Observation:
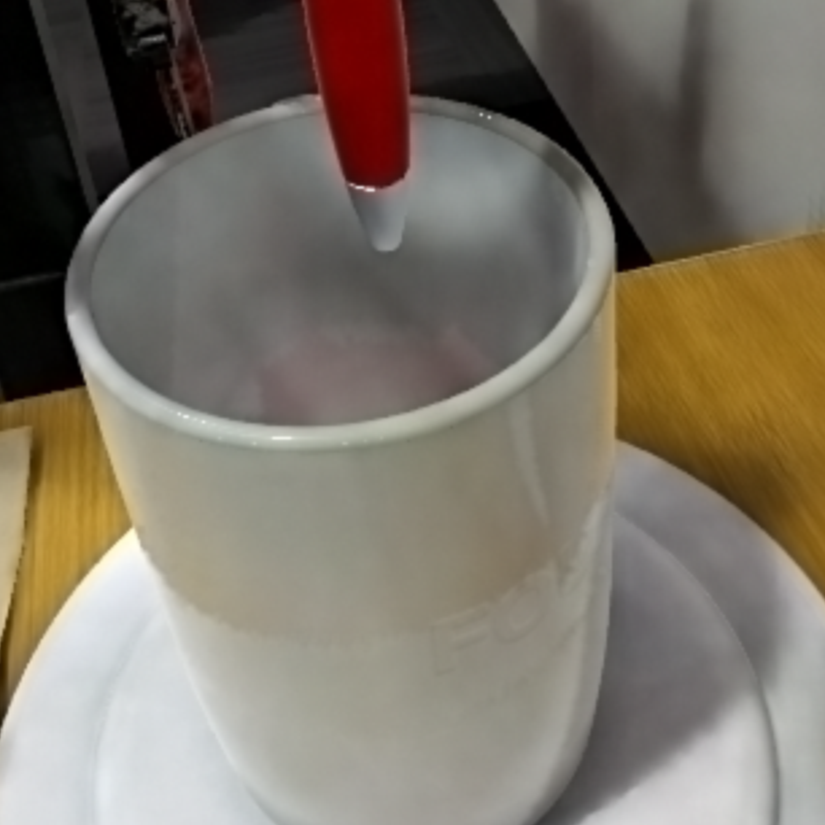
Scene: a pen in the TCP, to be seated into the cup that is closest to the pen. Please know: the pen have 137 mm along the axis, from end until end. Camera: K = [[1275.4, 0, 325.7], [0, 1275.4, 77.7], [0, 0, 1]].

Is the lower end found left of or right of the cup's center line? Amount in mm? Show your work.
Lower end at [386, 244], cup at [335, 236]
Gap along the axis ≈ 3.8 mm
Pushed straight in, it lands at [389, 263]
Its miss has a component of 49.4 px right
Scale that way ≈ 6.21 px/mm
Offset = 49.4 / 6.21 = 8.0 mm
Answer: right, 8.0 mm
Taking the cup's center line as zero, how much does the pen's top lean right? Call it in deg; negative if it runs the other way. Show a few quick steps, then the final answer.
Lower end at [386, 244]
30 mm back along its center line: [363, 82]
If it were straight, that would be at [365, 80]
The difference has a component of 1.9 px left
At about 6.92 px/mm, that's 1.9 / 6.92 = 0.3 mm
Its top leans asin(0.3 / 30) = 1° that way, so its lower end points right
Answer: -1
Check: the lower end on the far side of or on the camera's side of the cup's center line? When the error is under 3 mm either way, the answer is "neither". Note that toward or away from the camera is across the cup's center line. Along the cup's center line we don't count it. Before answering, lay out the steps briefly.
Lower end at [386, 244], cup at [335, 236]
Gap along the axis ≈ 3.8 mm
Pushed straight in, it lands at [389, 263]
Its miss has a component of 34.7 px towards the camera
Scale that way ≈ 3.85 px/mm
Offset = 34.7 / 3.85 = 9.0 mm
Answer: camera's side
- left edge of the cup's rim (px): [85, 272]
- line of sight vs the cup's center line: 53°
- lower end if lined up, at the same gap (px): [332, 217]
